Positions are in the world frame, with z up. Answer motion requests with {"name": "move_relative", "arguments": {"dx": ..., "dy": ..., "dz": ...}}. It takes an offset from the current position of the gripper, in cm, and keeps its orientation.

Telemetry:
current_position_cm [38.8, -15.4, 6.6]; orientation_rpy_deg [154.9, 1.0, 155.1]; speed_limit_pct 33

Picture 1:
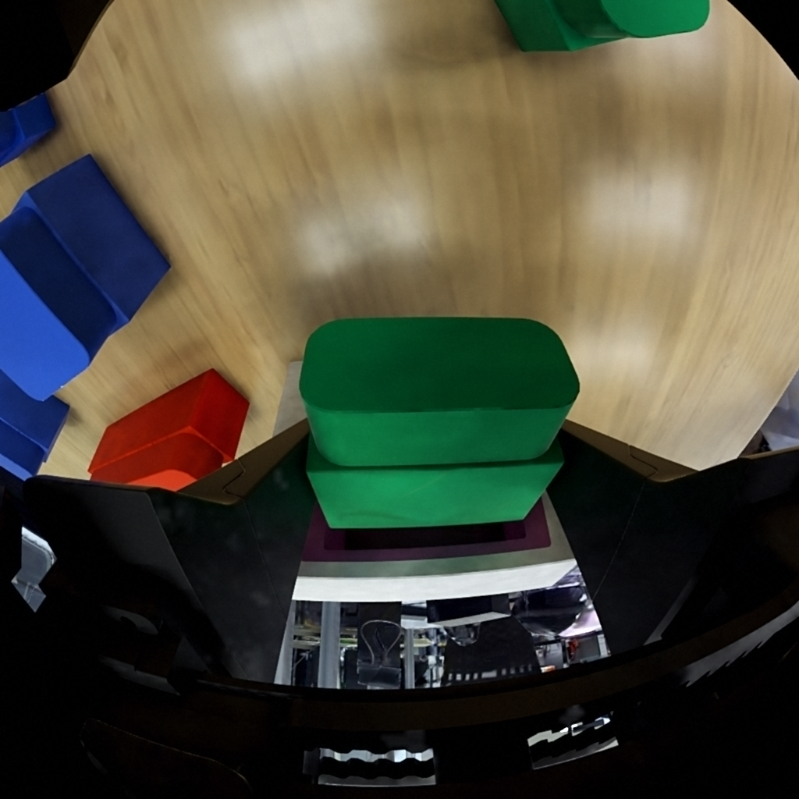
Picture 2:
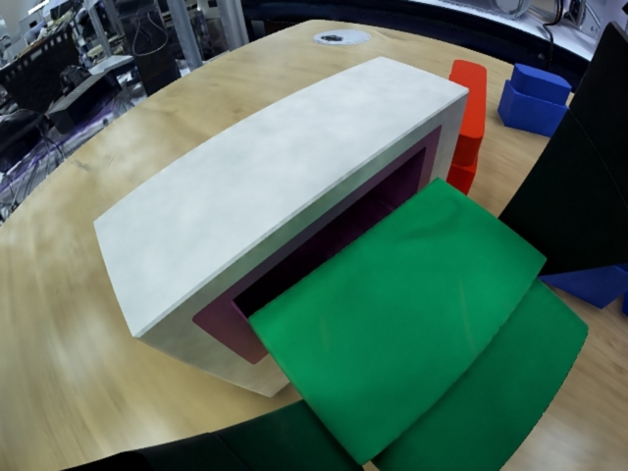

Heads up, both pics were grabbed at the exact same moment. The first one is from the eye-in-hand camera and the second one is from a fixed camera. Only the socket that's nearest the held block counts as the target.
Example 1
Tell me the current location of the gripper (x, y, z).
[38.8, -15.4, 6.6]
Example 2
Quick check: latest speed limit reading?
33%
